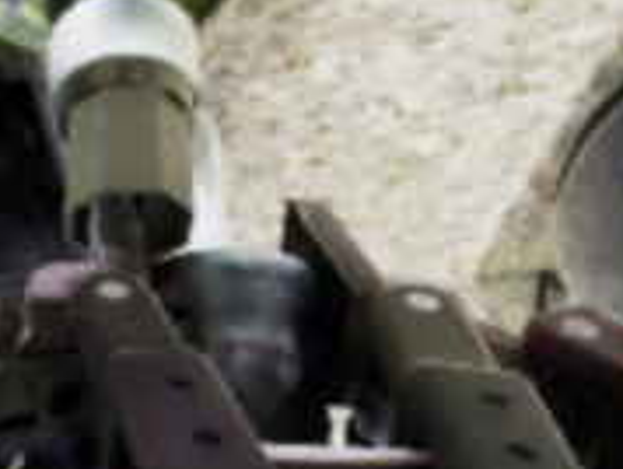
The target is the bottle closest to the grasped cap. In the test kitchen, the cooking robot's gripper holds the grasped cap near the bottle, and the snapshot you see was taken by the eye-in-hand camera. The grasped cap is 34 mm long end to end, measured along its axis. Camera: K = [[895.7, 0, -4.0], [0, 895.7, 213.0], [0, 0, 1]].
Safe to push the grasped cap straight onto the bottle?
No. Swing the grasped cap's rear end 12° toward the camera, pivoting on its leading end. Shift the grasped cap 15.9 mm left and 2.7 mm away from the camera. Then guide it straight on.
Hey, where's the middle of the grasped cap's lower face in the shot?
[220, 282]
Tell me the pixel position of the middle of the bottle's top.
[127, 228]
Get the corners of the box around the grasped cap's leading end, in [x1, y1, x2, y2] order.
[130, 247, 314, 312]
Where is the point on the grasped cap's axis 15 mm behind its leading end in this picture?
[226, 367]
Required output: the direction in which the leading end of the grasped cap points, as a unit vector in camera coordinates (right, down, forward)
[0.04, -0.90, 0.43]
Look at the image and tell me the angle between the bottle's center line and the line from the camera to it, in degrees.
54°
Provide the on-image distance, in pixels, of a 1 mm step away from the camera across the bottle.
3.1
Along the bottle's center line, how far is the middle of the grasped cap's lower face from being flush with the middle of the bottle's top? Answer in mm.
14.8 mm
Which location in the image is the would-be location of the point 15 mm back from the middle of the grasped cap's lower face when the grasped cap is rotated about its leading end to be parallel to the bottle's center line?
[227, 360]
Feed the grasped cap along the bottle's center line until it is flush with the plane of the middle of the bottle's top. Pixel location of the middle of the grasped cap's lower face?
[213, 214]
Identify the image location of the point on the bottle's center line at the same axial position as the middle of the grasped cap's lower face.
[129, 294]
